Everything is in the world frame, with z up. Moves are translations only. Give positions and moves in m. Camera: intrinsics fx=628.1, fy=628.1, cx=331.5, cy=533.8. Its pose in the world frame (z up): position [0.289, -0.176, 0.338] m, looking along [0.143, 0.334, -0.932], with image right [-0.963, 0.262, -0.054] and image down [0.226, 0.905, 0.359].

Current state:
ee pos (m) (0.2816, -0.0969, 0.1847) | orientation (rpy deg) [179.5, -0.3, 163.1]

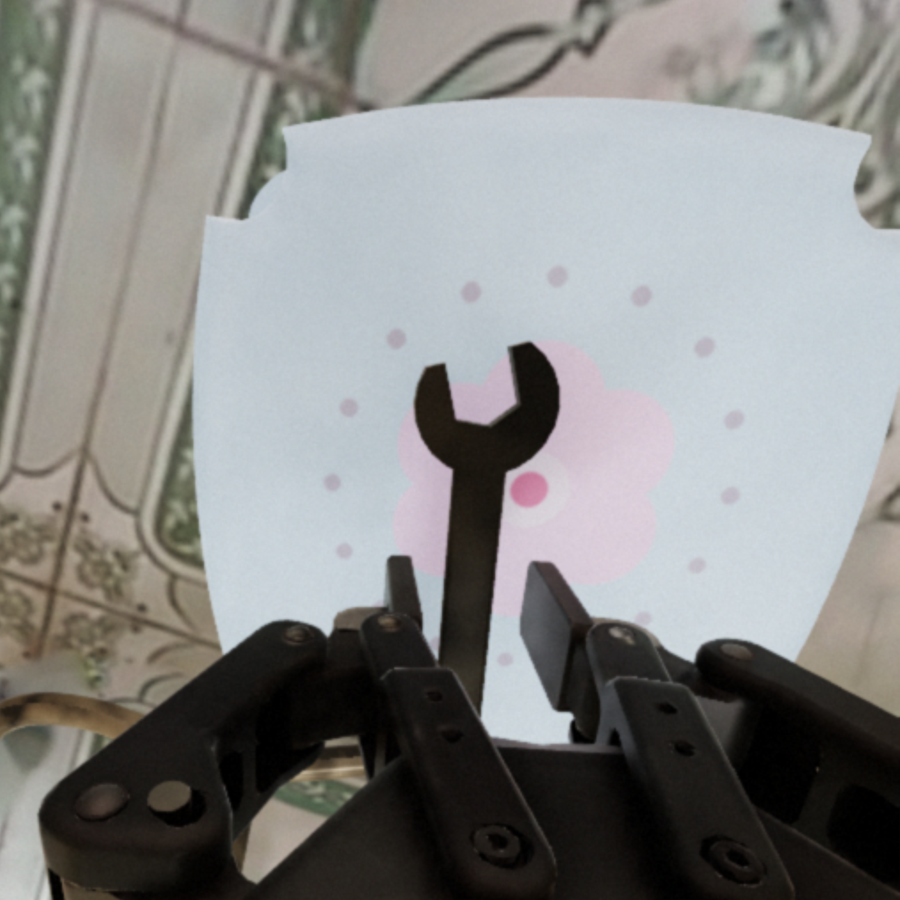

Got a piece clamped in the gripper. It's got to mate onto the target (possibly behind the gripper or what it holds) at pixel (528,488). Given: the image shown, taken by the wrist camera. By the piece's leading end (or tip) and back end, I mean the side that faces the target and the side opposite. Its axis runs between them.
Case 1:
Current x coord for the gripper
0.2816
